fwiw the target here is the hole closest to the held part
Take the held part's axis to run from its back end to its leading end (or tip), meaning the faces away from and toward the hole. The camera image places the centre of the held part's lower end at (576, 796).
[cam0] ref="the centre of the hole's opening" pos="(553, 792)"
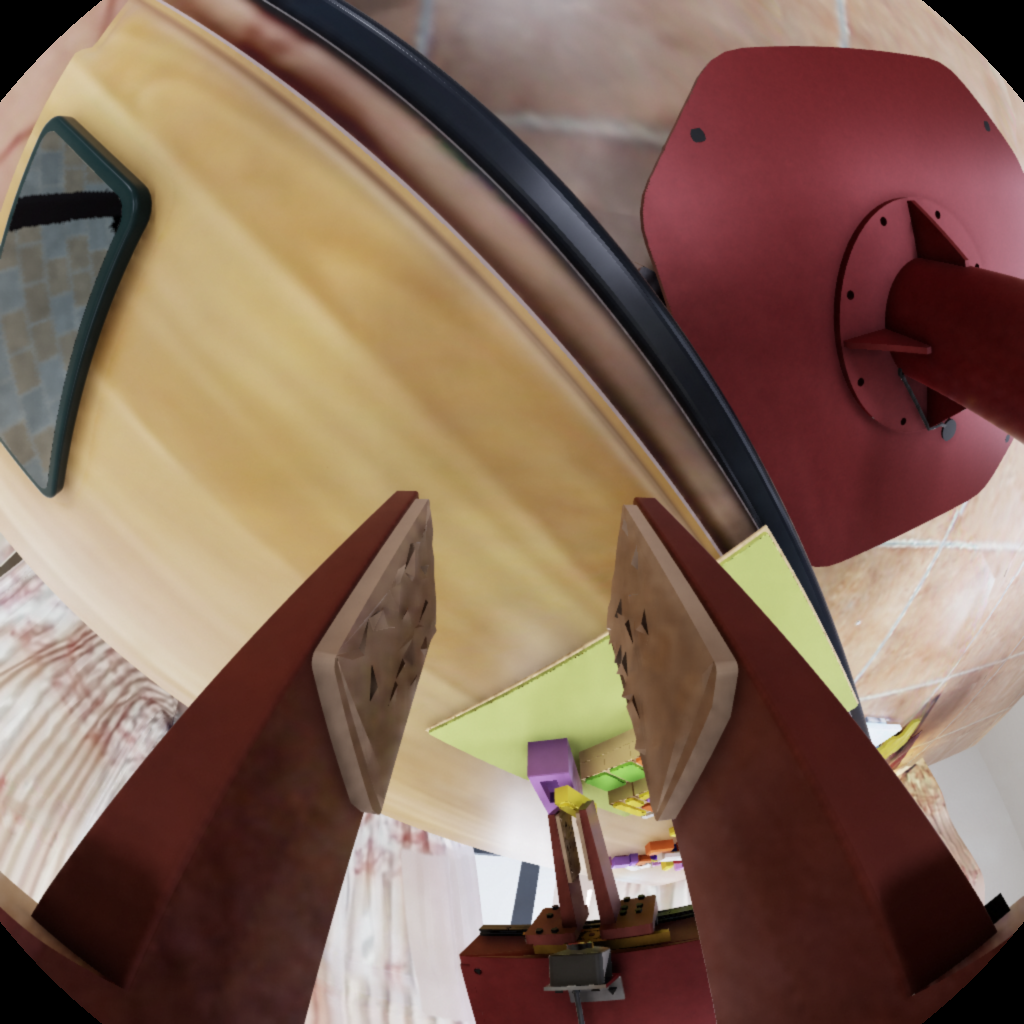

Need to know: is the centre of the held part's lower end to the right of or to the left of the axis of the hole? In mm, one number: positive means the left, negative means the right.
-12
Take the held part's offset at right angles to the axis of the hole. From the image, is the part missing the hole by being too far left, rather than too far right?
No
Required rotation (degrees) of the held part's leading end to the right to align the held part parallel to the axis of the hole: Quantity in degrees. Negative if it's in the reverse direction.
-0.6
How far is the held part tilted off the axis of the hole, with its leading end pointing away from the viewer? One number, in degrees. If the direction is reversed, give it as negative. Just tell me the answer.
2.9
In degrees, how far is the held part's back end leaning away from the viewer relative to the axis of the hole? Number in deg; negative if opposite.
-2.9
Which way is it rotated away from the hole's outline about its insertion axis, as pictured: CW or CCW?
CCW
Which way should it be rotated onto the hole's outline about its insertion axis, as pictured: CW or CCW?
CW
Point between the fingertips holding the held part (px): (571, 809)
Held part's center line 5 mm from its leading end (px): (576, 804)
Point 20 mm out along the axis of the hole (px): (553, 825)
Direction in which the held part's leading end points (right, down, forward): [0.05, -0.49, 0.87]
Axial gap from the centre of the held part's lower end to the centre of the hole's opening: 4 mm
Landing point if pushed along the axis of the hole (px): (575, 790)
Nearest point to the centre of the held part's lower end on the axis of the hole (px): (553, 798)
